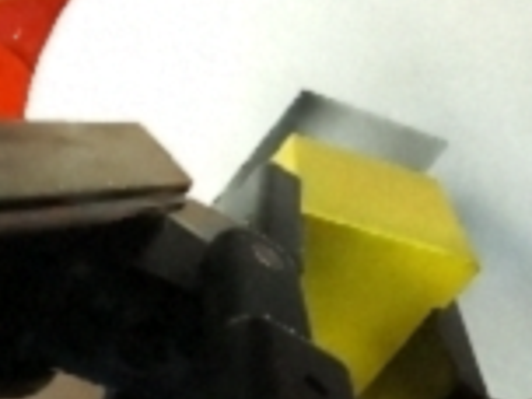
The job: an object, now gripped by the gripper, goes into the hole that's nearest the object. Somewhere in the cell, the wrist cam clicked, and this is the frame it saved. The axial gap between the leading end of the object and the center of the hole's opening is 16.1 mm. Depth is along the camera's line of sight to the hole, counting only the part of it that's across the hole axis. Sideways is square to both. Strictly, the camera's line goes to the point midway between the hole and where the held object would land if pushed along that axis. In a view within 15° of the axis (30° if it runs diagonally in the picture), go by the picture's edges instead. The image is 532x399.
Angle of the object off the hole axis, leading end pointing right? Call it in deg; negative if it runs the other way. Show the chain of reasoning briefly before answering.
Leading end at (299, 236)
20 mm back along its center line: (302, 282)
If it were straight, that would be at (282, 267)
The difference has a component of 24.4 px right
At about 6.01 px/mm, that's 24.4 / 6.01 = 4.1 mm
Its rear end leans asin(4.1 / 20) = 12° that way, so its leading end points left
So: -12

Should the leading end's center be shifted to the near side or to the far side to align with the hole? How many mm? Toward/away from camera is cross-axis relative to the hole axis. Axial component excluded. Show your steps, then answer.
Leading end at (299, 236), hole at (311, 193)
Gap along the axis ≈ 16.1 mm
Pushed straight in, it lands at (310, 214)
Its miss has a component of 18.8 px to the far side
Scale that way ≈ 4.79 px/mm
Offset = 18.8 / 4.79 = 3.9 mm
So: 3.9 mm to the near side
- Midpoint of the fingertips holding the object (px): (324, 267)
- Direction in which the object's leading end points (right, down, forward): [0.03, -0.37, 0.93]
